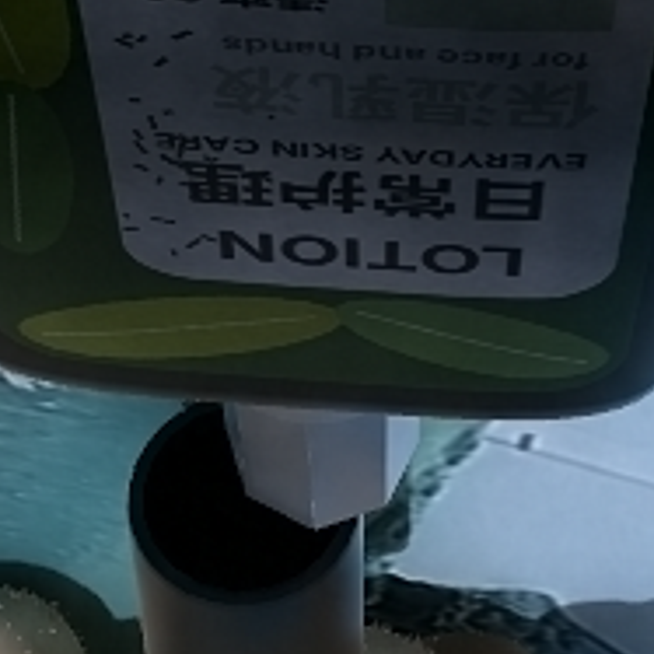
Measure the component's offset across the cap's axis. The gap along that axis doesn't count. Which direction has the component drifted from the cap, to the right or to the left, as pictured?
It has drifted to the right.
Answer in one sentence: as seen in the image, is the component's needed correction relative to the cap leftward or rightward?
Its needed correction is leftward.
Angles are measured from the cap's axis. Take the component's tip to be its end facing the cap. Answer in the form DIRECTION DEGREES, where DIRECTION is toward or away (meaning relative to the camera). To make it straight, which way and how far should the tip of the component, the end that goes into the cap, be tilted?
toward 9
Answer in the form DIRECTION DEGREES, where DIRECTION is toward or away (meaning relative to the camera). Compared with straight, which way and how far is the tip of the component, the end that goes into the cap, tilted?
away 9
